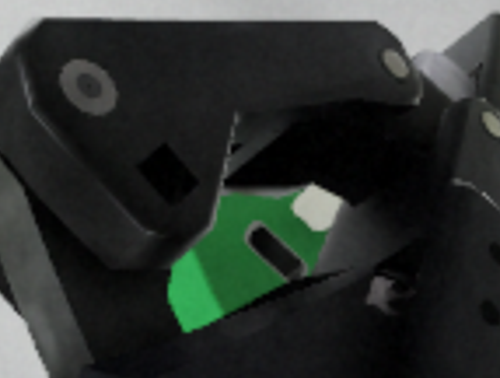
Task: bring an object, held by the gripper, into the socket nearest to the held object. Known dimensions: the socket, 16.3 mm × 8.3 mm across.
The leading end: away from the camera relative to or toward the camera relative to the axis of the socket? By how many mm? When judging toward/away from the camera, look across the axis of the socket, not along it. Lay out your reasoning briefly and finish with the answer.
Leading end at (304, 217), socket at (276, 253)
Gap along the axis ≈ 9.7 mm
Pushed straight in, it lands at (280, 236)
Its miss has a component of 14.4 px away from the camera
Scale that way ≈ 2.67 px/mm
Offset = 14.4 / 2.67 = 5.4 mm
Final answer: away, 5.4 mm
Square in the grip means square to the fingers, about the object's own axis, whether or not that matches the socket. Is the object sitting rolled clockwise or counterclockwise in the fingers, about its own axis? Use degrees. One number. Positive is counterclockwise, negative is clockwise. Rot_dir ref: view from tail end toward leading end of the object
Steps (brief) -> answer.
Across its leading end, its midline runs from (290, 204) to (318, 231)
Square in the fingers, that would run from (289, 205) to (319, 229)
So it's rolled about 5° clockwise
Final answer: -5
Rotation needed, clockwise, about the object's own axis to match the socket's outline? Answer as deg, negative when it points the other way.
2
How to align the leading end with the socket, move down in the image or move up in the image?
down
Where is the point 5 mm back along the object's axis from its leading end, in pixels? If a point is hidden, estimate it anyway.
(317, 208)
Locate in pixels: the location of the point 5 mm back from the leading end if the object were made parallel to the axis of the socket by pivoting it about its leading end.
(317, 208)
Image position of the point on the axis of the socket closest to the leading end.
(300, 235)
